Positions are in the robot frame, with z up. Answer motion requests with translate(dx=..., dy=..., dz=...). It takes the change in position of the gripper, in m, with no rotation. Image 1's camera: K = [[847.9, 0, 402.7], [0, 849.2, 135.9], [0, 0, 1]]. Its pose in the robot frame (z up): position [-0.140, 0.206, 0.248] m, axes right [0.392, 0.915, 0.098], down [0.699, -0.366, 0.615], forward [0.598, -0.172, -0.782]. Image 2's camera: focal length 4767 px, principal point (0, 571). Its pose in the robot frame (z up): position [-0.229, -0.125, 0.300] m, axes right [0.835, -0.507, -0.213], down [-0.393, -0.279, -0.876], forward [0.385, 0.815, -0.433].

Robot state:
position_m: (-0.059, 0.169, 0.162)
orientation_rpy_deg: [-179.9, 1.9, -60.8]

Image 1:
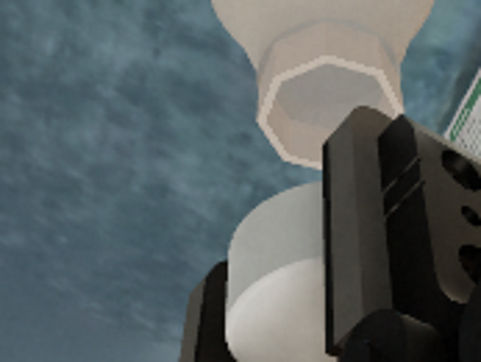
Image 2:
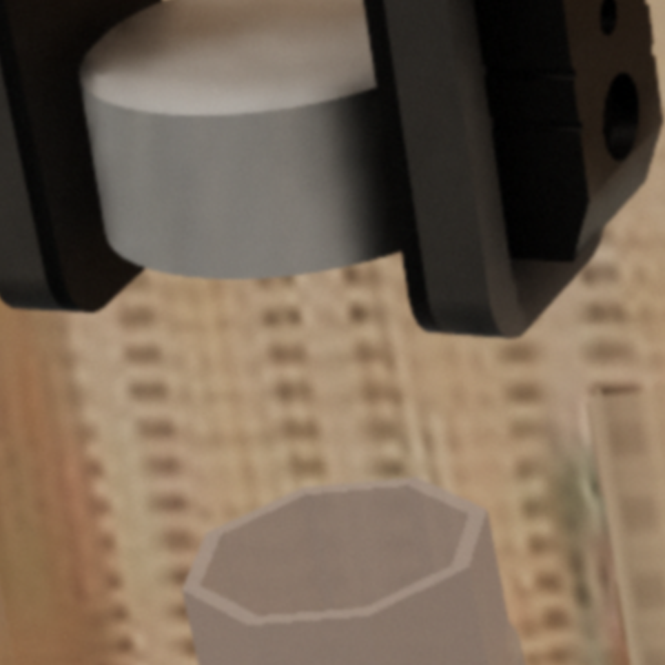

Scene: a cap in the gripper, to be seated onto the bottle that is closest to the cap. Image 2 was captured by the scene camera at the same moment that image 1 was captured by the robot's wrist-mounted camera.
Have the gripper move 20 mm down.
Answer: translate(dx=0.000, dy=0.000, dz=-0.020)
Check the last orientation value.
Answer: [-179.9, 1.9, -60.8]
